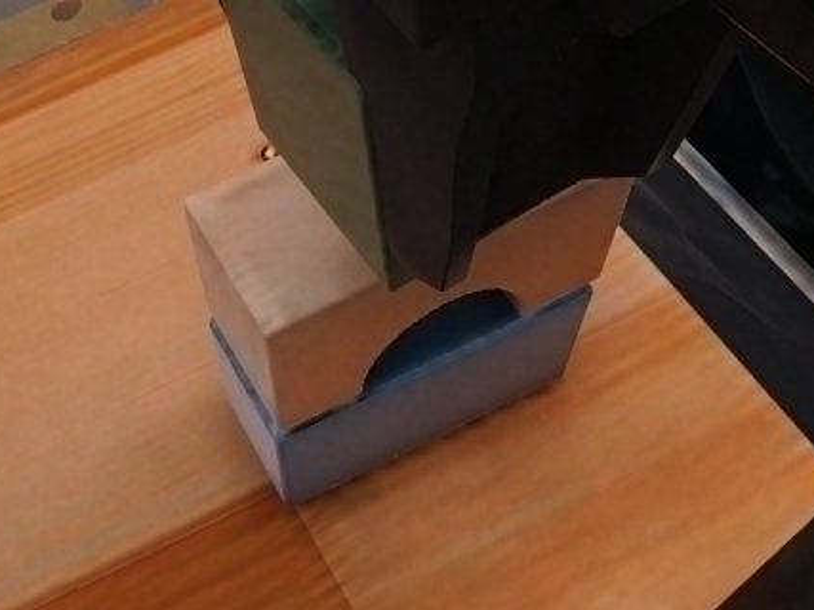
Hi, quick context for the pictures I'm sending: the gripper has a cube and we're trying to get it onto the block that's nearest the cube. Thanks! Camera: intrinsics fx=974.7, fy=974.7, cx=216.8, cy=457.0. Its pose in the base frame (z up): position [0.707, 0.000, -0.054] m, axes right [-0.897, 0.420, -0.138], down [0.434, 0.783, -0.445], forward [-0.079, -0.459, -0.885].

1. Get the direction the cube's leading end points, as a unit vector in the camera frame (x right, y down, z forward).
[0.25, 0.41, 0.88]

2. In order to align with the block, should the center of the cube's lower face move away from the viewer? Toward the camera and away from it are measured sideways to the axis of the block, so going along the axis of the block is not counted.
Yes

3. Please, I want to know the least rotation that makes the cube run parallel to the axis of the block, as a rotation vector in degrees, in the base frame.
[-1, -6, 0]

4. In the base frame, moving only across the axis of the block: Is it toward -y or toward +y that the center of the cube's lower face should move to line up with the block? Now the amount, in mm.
21.6 mm -y

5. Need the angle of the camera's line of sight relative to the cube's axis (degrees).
41.9

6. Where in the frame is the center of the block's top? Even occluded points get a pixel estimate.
x=316, y=218

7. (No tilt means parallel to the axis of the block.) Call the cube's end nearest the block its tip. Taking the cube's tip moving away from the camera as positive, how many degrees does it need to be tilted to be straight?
-2.3°

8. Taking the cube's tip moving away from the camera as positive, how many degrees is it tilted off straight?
2.3°

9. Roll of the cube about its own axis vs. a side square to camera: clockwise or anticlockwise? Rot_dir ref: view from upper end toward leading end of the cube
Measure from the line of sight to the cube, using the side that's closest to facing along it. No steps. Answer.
Anticlockwise

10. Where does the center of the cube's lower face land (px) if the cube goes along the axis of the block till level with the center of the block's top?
x=424, y=308

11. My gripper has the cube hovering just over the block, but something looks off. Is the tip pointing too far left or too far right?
Too far right.

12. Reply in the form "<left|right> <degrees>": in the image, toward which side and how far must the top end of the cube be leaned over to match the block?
right 6.1

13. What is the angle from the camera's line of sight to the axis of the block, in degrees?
40.3

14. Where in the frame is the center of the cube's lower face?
x=439, y=136

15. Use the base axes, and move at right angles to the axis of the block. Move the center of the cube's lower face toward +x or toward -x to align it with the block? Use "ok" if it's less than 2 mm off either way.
+x

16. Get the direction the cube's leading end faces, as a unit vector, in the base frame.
[-0.11, 0.02, -0.99]

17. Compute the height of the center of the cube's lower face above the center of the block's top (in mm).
31.9

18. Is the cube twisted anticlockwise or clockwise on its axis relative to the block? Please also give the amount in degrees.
2.4° anticlockwise
